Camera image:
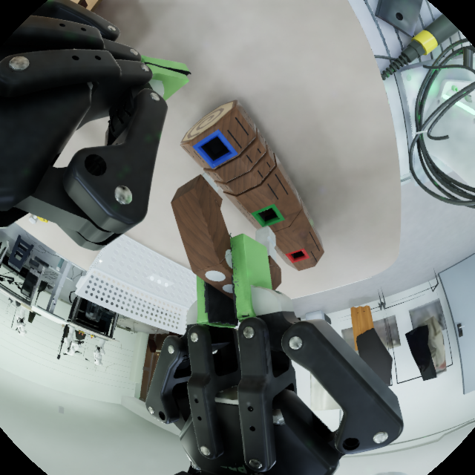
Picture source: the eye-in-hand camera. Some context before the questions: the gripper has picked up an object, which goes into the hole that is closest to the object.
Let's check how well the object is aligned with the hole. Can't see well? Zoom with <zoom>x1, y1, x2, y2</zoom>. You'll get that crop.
<zoom>210, 180, 310, 280</zoom>
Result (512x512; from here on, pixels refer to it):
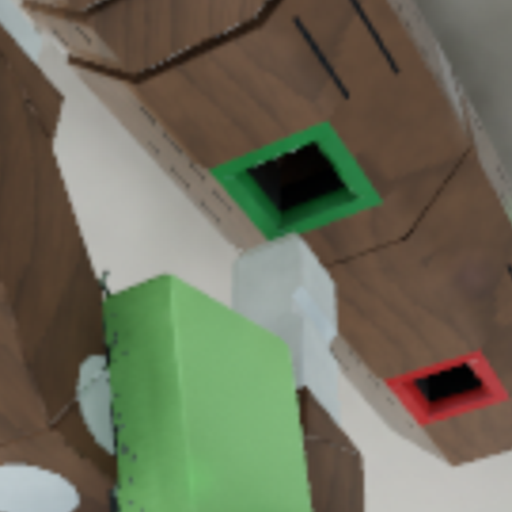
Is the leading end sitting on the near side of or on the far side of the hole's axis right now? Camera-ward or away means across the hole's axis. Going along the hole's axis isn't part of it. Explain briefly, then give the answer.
Leading end at (283, 257), hole at (297, 186)
Gap along the axis ≈ 10.5 mm
Pushed straight in, it lands at (280, 207)
Its miss has a component of 20.7 px to the far side
Scale that way ≈ 4.22 px/mm
Offset = 20.7 / 4.22 = 4.9 mm
Answer: Far side
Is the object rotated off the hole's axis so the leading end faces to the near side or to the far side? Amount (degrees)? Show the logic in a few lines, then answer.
If it were straight, the object would be seen about 50° from end-on
It's seen about 46° from end-on
Its rear end leans 50 - 46 = 4° to the near side, so its leading end points to the far side
Answer: Far side, 4°
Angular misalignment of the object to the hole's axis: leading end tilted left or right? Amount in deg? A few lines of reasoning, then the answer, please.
Leading end at (283, 257)
10 mm back along its center line: (283, 305)
If it were straight, that would be at (286, 308)
The difference has a component of 2.1 px left
At about 6.58 px/mm, that's 2.1 / 6.58 = 0.3 mm
Its rear end leans asin(0.3 / 10) = 2° that way, so its leading end points right
Answer: Right, 2°
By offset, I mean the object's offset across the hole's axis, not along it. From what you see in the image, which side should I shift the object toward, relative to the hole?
The right
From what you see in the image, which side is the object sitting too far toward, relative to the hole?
The left
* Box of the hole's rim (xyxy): [237, 142, 355, 226]
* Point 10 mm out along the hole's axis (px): (300, 233)
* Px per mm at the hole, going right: 6.2
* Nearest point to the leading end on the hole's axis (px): (301, 235)
